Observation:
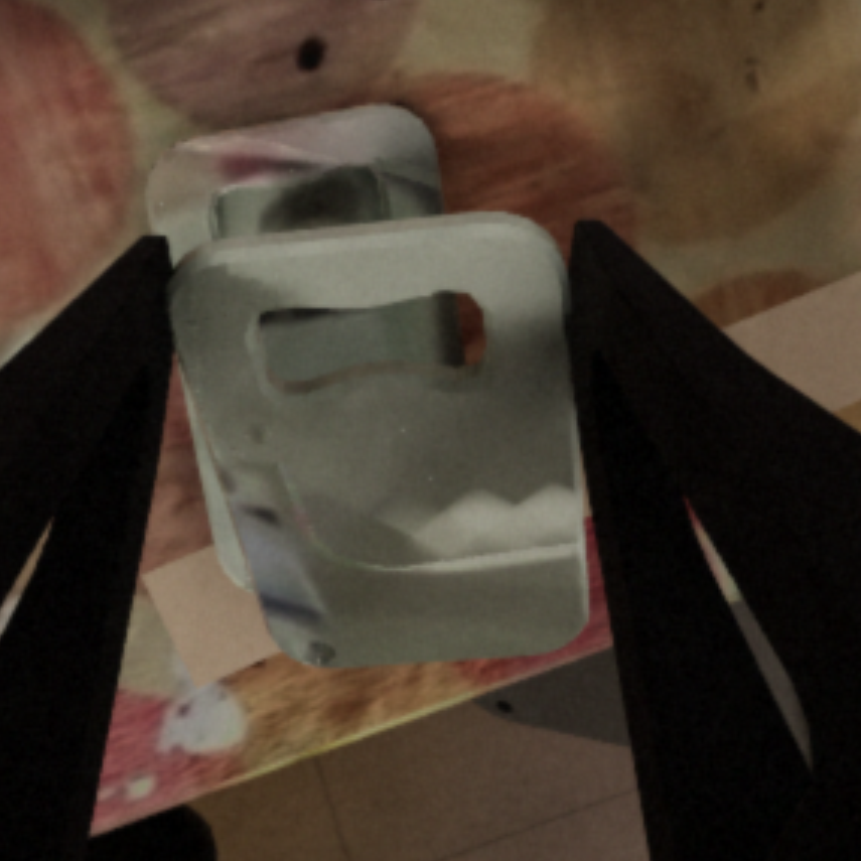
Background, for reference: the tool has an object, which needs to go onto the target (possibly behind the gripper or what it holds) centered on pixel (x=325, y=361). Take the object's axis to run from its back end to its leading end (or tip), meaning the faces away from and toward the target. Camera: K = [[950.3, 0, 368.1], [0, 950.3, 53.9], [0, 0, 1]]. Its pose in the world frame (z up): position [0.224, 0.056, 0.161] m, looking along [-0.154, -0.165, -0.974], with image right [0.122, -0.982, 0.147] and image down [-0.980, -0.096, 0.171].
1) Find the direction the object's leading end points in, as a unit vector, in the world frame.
[0.33, -0.12, -0.94]

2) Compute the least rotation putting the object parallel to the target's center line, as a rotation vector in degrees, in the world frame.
[7, 19, 0]

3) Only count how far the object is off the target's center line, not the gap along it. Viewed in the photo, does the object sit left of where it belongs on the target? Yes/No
No

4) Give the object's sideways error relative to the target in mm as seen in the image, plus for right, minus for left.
+7 mm

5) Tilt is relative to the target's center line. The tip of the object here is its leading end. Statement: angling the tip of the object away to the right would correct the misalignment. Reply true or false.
false

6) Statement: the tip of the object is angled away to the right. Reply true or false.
true

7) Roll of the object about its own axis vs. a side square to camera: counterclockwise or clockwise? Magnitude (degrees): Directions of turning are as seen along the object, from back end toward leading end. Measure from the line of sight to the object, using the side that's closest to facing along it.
Counterclockwise, 7°

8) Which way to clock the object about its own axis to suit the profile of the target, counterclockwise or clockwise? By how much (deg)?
Clockwise, 1°

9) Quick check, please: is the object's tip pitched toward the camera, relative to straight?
Yes

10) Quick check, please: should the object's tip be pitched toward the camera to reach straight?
No

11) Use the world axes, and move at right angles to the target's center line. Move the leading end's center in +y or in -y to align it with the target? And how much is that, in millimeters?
+y, 6 mm
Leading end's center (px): (398, 459)
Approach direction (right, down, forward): [-0.15, -0.17, 0.97]
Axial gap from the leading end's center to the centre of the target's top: 33 mm
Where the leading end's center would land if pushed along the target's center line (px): (364, 347)
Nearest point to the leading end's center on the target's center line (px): (349, 476)
